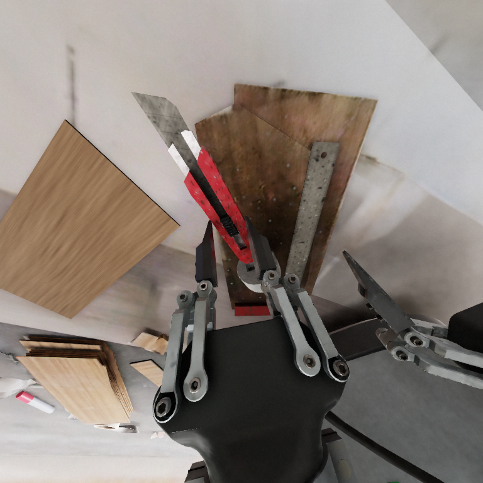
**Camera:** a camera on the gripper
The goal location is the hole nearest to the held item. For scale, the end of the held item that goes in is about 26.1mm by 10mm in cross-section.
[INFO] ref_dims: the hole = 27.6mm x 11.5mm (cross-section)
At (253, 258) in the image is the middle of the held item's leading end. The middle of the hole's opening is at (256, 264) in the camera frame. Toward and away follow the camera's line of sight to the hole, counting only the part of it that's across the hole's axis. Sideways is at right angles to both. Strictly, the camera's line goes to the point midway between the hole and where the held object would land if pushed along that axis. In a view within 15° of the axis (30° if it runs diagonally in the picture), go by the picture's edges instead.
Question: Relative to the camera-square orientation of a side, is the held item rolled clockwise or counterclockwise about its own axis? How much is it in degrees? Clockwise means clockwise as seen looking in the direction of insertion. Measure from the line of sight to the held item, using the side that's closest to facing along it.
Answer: Clockwise, 11°
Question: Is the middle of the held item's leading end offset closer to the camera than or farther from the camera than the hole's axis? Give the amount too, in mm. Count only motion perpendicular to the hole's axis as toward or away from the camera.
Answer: Farther, 2 mm
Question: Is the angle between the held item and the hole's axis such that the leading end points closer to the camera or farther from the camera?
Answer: Closer
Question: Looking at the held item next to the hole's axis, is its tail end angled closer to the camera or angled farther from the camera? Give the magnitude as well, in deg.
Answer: Farther, 5°
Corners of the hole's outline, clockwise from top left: (245, 264), (264, 257), (267, 264), (247, 272)
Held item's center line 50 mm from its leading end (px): (237, 231)
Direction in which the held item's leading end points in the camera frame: [0.39, 0.64, 0.67]
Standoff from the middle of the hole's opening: 12 mm
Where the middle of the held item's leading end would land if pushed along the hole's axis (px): (256, 263)
